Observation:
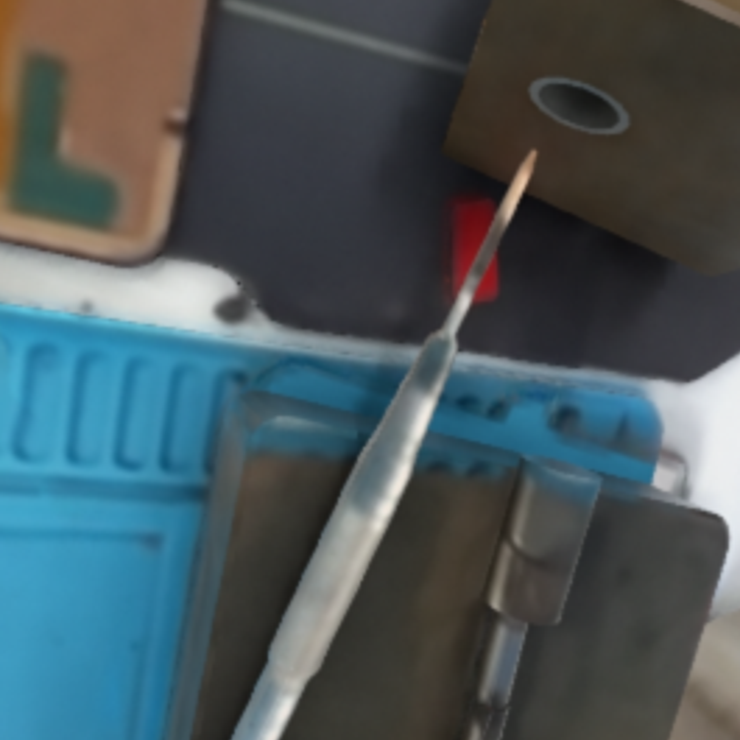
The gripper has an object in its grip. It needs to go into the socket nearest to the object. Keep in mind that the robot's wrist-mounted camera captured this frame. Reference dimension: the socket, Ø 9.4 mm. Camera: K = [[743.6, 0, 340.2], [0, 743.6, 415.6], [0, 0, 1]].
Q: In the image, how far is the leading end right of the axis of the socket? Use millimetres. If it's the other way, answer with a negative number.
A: -2.4
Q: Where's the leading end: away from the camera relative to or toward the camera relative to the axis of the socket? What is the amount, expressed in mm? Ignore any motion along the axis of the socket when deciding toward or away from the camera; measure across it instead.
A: away, 3.9 mm
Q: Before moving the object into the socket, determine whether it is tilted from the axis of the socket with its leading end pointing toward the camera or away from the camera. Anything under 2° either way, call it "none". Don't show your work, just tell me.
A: toward
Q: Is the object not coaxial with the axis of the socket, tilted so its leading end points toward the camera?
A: yes
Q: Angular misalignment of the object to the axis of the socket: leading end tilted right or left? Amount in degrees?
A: 0°
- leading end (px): [534, 149]
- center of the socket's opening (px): [578, 107]
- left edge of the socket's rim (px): [538, 90]
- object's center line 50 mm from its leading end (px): [359, 522]
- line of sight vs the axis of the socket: 68°
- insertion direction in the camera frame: [0.42, -0.91, -0.08]
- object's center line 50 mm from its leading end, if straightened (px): [357, 528]
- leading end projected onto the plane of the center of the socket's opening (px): [552, 112]
